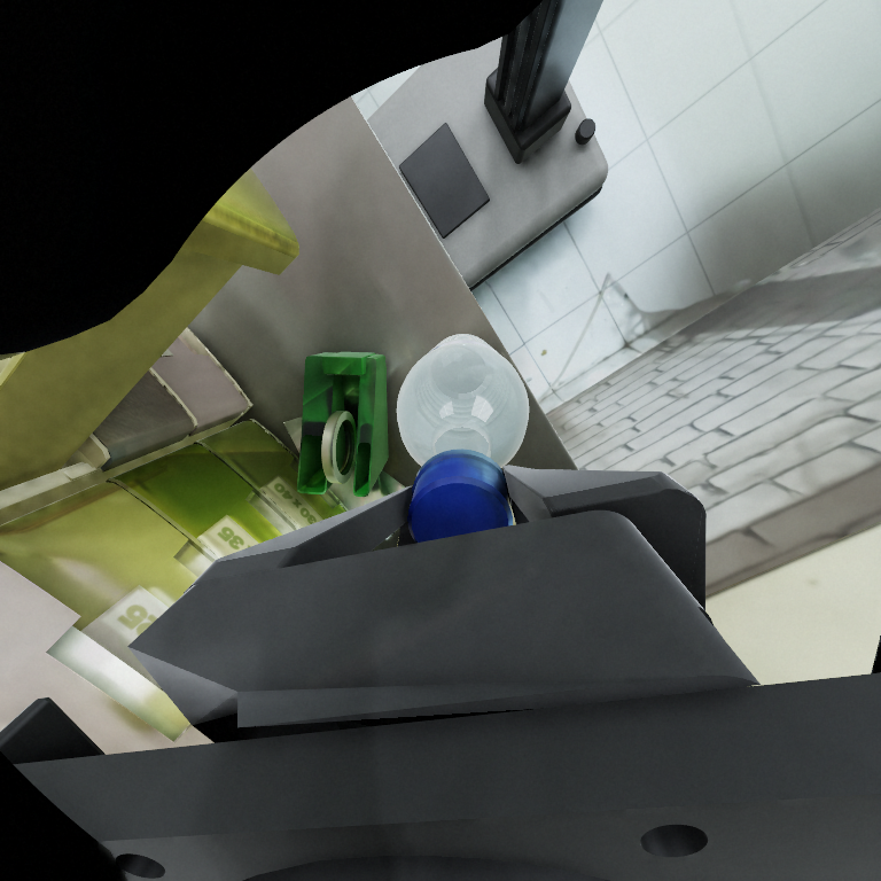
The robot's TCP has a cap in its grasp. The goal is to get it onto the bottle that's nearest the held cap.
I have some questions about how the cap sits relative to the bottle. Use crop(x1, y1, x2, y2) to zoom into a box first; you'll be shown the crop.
crop(380, 380, 540, 540)
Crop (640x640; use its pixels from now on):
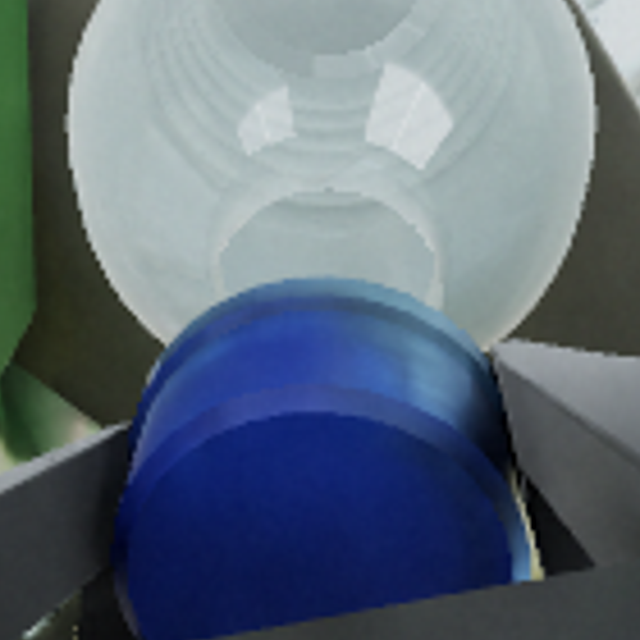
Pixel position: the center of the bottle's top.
(326,299)
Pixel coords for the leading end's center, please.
(323,452)
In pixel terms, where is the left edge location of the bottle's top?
(211,297)
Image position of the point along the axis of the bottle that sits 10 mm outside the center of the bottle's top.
(326,334)
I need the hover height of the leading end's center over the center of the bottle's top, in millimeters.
30.1 mm
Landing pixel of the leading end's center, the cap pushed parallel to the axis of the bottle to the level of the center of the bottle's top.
(324,324)
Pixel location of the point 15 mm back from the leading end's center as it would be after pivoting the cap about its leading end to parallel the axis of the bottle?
(322,540)
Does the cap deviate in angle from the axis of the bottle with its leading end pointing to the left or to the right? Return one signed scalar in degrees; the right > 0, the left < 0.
1
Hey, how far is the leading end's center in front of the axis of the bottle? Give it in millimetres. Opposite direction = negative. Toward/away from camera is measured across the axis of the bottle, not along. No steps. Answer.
-3.1
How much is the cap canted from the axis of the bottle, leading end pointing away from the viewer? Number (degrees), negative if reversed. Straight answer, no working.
-2
